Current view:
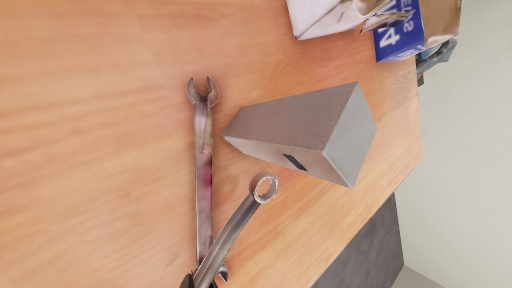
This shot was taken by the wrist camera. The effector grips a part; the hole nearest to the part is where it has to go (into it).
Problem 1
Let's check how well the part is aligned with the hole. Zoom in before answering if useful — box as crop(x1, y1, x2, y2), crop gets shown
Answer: crop(180, 88, 380, 288)
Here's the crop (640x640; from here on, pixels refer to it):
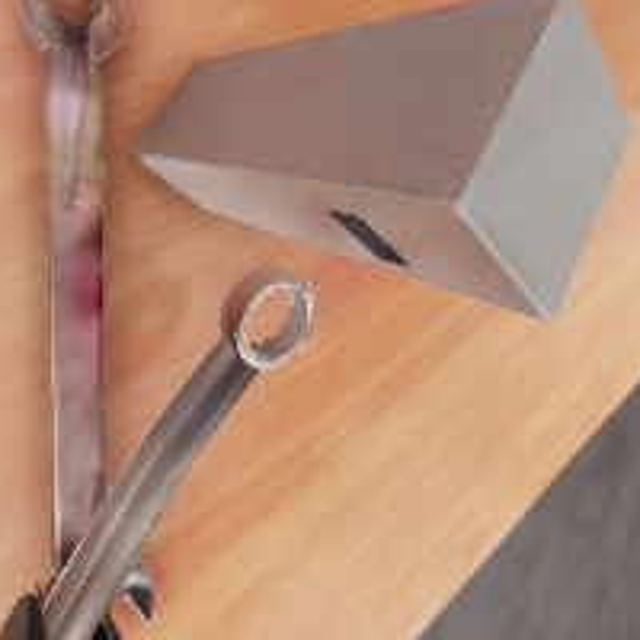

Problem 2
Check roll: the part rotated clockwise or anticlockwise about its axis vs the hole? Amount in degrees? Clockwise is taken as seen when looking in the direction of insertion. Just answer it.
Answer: 2 degrees clockwise

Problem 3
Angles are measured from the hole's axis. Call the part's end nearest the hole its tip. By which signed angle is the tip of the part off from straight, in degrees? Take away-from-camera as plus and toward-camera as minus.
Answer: -6°

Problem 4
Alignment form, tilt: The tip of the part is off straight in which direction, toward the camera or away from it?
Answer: The tip is off straight by 6° toward the camera.

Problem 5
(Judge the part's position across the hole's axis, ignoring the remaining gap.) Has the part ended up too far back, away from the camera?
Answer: No

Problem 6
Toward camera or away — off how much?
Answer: 6.9 mm toward the camera.
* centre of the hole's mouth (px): (369, 239)
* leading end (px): (295, 273)
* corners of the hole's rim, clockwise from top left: (324, 208), (360, 216), (414, 269), (377, 258)
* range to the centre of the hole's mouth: 7.9 cm
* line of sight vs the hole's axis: 75 degrees
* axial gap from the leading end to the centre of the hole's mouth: 11.5 mm
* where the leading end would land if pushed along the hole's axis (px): (334, 206)
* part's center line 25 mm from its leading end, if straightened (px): (200, 439)
